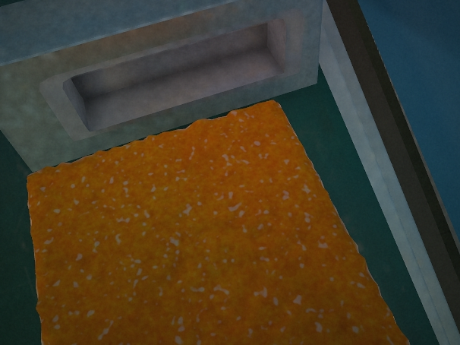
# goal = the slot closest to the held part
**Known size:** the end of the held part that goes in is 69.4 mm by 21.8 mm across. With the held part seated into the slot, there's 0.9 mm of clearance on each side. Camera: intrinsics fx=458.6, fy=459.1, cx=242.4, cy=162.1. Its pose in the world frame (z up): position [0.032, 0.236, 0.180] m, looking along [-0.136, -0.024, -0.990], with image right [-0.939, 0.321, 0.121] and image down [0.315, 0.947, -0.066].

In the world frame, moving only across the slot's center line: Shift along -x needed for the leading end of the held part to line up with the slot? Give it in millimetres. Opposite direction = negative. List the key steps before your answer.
Move right ≈ 13.5 mm, along [-1.00, -0.02, 0.03]
Move farther from the camera ≈ 0.8 mm, along [-0.04, 0.57, -0.82]
x: 13.5 × -1.0 + 0.8 × -0.04 = -13.5 mm
So: +13.5
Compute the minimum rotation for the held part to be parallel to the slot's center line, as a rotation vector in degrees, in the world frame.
[3, 0, 0]
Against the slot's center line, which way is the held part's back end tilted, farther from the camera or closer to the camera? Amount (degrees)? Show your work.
Leading end at x=163, y=153
50 mm back along its center line: x=217, y=326
If it were straight, that would be at x=216, y=322
The difference has a component of 4.6 px farther from the camera
At about 1.55 px/mm, that's 4.6 / 1.55 = 3.0 mm
Its back end leans asin(3.0 / 50) = 3° that way, so its leading end points closer to the camera
So: 3° farther
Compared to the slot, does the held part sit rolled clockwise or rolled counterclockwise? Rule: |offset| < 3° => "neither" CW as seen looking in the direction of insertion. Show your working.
Across its leading end, its midline runs from x=40, y=191 to x=276, y=119
Matched to the slot, that would run from x=41, y=191 to x=276, y=117
So it's rolled about 1° clockwise
So: neither
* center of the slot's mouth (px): x=183, y=76
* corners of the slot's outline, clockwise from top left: x=58, y=80, x=285, y=15, x=285, y=72, x=87, y=133
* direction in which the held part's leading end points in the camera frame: [-0.33, -0.78, 0.54]
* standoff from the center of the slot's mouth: 28.5 mm
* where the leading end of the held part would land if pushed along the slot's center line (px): x=142, y=87
